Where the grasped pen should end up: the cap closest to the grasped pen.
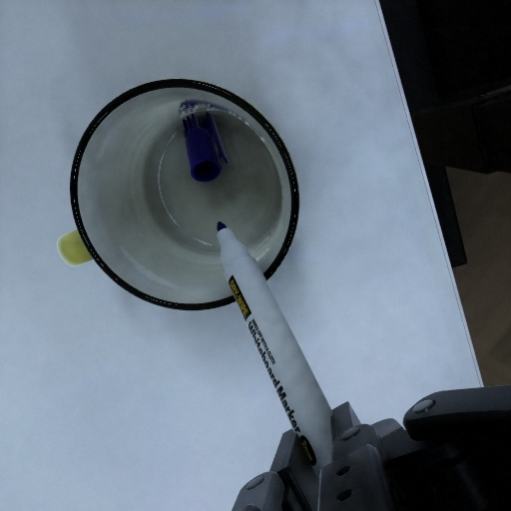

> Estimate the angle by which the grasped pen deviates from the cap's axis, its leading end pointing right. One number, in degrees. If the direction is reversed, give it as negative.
-8.5
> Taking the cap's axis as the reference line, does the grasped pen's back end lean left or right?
Right
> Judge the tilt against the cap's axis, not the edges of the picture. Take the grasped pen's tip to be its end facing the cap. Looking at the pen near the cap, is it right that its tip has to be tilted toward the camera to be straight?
Yes
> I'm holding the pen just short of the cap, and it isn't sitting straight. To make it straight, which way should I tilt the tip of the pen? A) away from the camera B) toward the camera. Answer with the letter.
B
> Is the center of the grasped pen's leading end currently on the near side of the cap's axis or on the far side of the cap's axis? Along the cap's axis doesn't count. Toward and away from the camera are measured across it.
Far side
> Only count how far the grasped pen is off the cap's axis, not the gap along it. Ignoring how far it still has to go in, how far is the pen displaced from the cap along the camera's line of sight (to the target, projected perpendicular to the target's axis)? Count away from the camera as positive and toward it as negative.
+1.9 mm
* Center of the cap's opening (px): (206, 171)
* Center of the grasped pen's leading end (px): (219, 222)
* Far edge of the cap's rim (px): (208, 180)
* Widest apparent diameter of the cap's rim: 26 px
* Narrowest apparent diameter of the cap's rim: 19 px
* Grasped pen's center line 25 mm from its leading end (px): (237, 261)
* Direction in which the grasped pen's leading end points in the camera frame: [-0.37, -0.73, 0.57]
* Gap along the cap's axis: 33.3 mm
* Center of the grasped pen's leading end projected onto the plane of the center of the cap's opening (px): (206, 173)
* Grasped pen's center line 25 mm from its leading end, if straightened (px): (229, 265)
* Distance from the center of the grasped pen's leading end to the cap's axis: 1.9 mm
